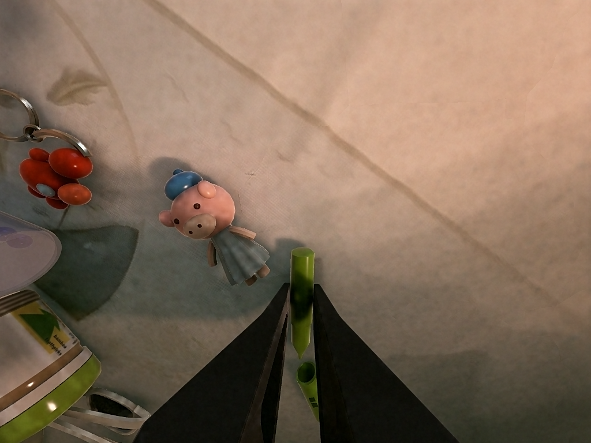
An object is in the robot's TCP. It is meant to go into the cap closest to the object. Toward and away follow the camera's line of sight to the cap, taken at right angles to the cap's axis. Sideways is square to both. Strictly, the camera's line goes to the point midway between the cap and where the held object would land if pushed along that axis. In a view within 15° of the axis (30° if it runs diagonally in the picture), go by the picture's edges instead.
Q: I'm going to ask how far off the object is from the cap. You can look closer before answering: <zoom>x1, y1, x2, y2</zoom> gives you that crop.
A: <zoom>260, 320, 360, 420</zoom>
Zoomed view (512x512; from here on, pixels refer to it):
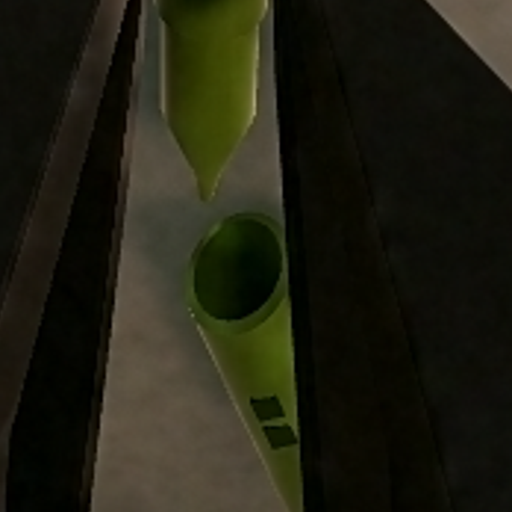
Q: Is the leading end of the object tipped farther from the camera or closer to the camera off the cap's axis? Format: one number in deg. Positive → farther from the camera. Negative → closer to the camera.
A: 10
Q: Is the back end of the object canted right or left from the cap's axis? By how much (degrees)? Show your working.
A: Leading end at (205, 196)
20 mm back along its center line: (208, 69)
If it were straight, that would be at (150, 75)
The difference has a component of 55.8 px right
At about 8.35 px/mm, that's 55.8 / 8.35 = 6.7 mm
Its back end leans asin(6.7 / 20) = 20° that way, so its leading end points left
=> 20 degrees right
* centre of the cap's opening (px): (237, 268)
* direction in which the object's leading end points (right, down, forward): [-0.01, 0.97, 0.24]
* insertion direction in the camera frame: [0.36, 0.91, 0.20]
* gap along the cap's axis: 12.5 mm
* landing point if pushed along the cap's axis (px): (239, 268)
